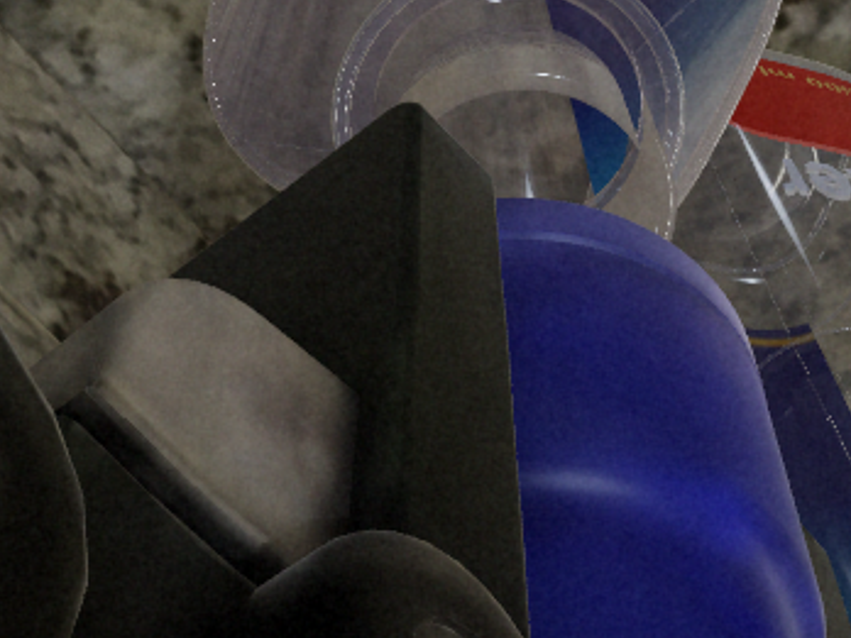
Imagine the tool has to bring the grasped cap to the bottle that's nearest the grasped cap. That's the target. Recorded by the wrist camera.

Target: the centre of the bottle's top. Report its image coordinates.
(521, 213)
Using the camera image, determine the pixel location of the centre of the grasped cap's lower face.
(512, 406)
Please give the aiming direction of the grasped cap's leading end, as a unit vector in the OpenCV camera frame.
[0.00, -0.43, 0.90]
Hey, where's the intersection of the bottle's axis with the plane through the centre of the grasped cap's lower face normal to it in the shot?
(548, 408)
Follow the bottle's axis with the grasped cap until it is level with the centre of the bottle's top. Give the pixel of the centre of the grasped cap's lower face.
(493, 211)
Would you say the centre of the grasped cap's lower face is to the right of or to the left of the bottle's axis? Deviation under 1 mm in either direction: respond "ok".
Left
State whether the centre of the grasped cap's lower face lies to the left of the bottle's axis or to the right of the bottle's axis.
Left
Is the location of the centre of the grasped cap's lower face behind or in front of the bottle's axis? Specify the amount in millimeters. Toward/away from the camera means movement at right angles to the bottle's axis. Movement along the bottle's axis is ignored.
In front, 0.5 mm
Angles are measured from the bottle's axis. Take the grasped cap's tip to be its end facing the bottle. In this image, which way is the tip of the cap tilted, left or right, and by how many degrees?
Right, 2 degrees
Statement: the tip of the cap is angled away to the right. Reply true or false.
true
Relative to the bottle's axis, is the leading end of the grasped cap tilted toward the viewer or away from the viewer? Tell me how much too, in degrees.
Toward, 3°
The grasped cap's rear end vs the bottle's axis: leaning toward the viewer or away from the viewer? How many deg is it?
Away, 3°
